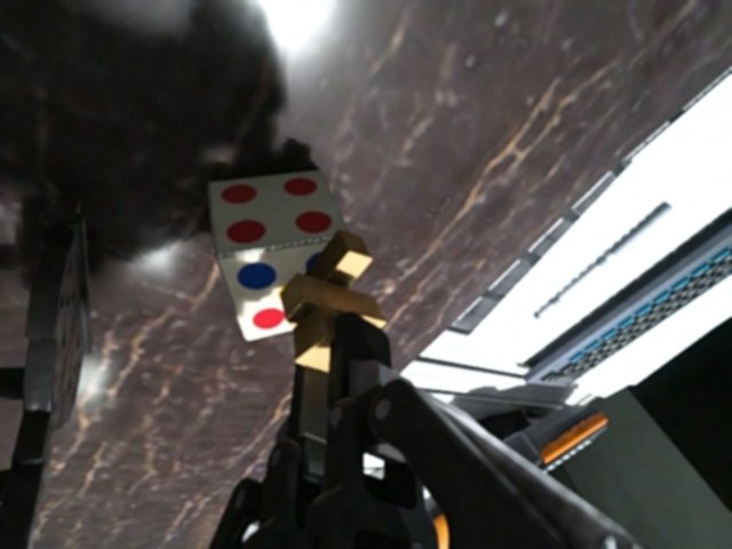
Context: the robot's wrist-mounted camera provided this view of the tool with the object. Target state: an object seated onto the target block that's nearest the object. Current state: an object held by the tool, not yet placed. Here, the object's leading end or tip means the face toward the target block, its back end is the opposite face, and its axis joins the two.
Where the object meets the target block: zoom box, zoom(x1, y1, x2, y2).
zoom(240, 240, 430, 430)
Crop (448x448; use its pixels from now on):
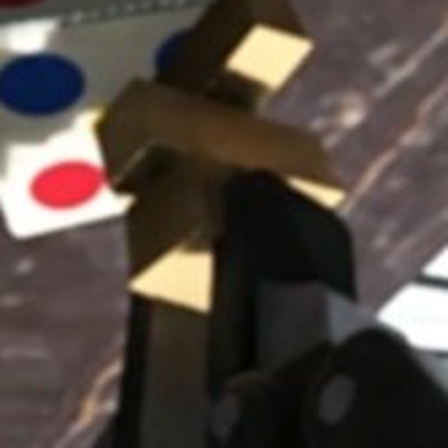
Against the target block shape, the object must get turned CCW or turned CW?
CCW
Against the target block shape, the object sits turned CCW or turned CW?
CW
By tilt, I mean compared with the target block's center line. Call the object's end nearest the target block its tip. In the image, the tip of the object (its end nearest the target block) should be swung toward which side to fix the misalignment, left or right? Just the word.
left
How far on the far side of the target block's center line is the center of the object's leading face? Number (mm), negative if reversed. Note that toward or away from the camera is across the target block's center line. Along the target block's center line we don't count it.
2
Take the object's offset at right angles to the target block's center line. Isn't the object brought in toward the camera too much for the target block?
No
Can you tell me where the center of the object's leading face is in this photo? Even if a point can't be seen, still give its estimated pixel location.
[236, 216]
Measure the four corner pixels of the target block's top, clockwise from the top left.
[149, 139], [346, 193], [302, 239], [104, 194]
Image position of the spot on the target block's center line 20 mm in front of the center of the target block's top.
[267, 293]
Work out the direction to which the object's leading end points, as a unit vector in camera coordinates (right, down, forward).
[-0.18, -0.71, 0.68]
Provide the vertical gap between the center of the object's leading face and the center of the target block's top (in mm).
3 mm
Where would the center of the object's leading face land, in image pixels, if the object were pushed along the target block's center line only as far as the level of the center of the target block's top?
[231, 204]
